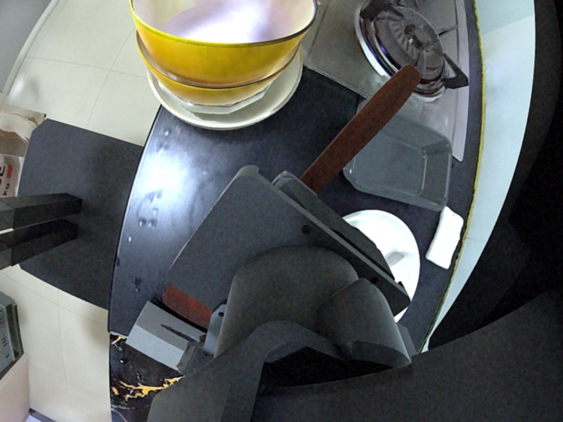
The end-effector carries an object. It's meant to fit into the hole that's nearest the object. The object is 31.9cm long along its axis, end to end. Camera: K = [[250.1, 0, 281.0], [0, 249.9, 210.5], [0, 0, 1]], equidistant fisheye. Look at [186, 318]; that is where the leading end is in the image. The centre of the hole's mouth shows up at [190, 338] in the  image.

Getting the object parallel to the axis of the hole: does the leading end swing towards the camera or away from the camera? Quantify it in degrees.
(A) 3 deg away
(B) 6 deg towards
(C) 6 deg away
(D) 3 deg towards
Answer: B

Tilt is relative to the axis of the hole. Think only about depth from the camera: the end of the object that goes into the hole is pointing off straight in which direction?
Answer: Away from the camera

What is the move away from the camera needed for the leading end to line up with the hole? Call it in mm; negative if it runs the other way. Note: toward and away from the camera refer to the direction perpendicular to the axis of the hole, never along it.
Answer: -1

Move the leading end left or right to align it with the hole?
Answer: right

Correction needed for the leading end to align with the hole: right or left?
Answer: right
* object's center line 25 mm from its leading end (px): [196, 308]
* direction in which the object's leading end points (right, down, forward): [-0.64, 0.69, 0.33]
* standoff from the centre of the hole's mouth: 23 mm
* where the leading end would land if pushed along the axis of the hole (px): [178, 328]
